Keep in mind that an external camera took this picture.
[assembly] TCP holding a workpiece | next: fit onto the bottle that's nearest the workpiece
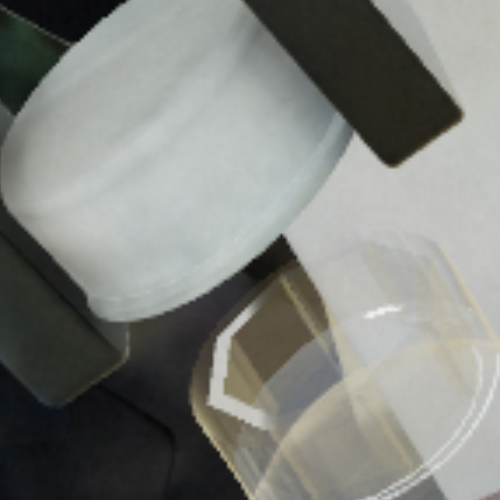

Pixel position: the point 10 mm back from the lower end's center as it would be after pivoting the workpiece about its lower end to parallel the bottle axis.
(157, 82)
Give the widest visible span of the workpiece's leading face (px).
367 px
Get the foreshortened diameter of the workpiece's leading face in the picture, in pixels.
154 px
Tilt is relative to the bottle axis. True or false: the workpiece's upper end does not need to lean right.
false
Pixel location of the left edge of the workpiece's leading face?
(80, 299)
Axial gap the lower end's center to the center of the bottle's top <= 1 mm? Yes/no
No
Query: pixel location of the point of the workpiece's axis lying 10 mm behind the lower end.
(139, 93)
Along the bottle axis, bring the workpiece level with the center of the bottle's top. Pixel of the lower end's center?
(316, 333)
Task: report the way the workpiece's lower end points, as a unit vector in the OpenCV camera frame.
[0.60, 0.70, 0.39]
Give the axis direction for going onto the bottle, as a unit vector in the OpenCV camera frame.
[0.46, 0.78, 0.42]
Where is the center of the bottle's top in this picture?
(320, 330)
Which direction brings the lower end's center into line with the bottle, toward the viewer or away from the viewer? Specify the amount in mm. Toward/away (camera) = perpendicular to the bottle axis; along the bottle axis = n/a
0 mm
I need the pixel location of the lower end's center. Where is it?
(218, 179)
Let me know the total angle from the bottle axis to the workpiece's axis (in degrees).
10 degrees
